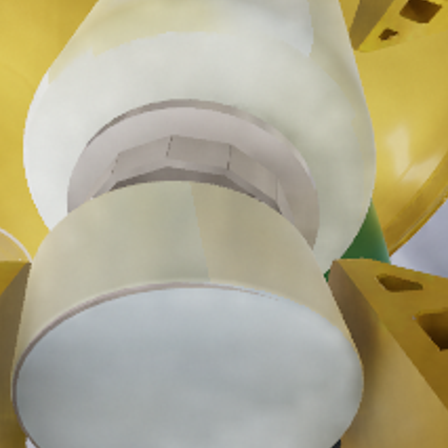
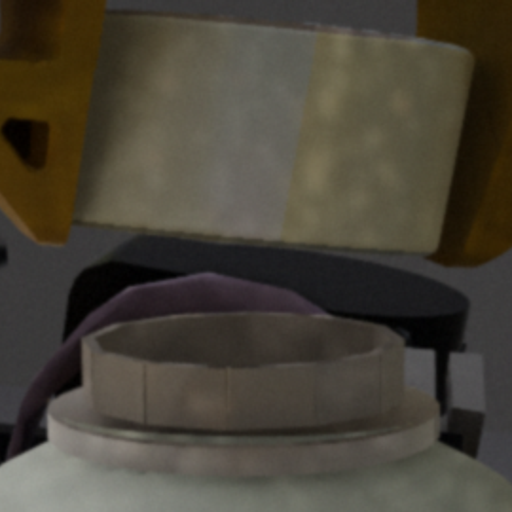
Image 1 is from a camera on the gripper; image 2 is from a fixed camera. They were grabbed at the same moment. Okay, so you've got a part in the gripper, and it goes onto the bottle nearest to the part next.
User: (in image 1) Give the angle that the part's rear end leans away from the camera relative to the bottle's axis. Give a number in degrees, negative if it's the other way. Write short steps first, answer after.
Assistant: If it were straight, the part would be seen about 45° from end-on
It's seen about 40° from end-on
Its rear end leans 45 - 40 = 5° closer to the camera, so its leading end points farther from the camera
Answer: -5

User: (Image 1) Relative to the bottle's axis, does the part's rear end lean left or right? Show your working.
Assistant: Leading end at (173, 297)
20 mm back along its center line: (176, 395)
If it were straight, that would be at (153, 401)
The difference has a component of 21.5 px right
At about 7.84 px/mm, that's 21.5 / 7.84 = 2.7 mm
Its rear end leans asin(2.7 / 20) = 8° that way, so its leading end points left
Answer: Right
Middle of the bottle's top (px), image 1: (182, 252)
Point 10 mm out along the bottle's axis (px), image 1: (174, 293)
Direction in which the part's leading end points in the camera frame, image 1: [-0.03, -0.39, 0.92]
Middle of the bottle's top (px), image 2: (239, 338)
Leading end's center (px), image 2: (238, 241)
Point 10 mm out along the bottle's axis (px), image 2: (238, 250)
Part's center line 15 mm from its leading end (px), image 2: (254, 106)
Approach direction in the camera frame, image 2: [0.03, 0.97, 0.22]
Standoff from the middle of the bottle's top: 11.0 mm
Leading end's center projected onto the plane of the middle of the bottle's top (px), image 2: (239, 338)
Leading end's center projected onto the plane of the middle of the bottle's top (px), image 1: (182, 251)
